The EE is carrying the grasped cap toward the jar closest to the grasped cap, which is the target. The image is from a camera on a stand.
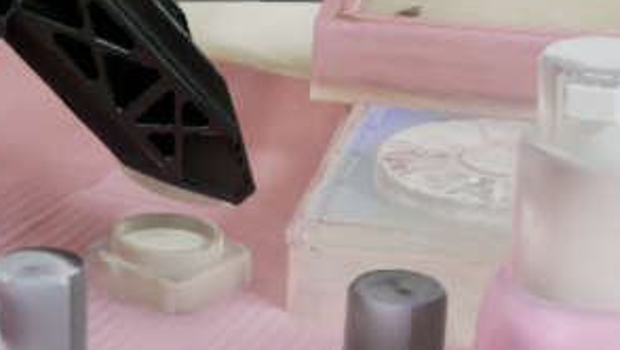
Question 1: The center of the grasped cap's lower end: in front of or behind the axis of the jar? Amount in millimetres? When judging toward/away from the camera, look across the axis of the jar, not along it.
Behind, 8.5 mm
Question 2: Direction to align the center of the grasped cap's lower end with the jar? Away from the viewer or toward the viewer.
Toward
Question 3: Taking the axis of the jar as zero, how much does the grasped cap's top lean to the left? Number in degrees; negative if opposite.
-13
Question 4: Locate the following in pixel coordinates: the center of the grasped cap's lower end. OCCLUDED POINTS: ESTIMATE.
[179, 176]
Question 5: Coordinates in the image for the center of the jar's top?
[168, 231]
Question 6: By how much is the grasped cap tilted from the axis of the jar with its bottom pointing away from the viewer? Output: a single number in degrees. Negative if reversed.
+1
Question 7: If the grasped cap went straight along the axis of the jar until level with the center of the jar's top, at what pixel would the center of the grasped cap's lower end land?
[178, 218]
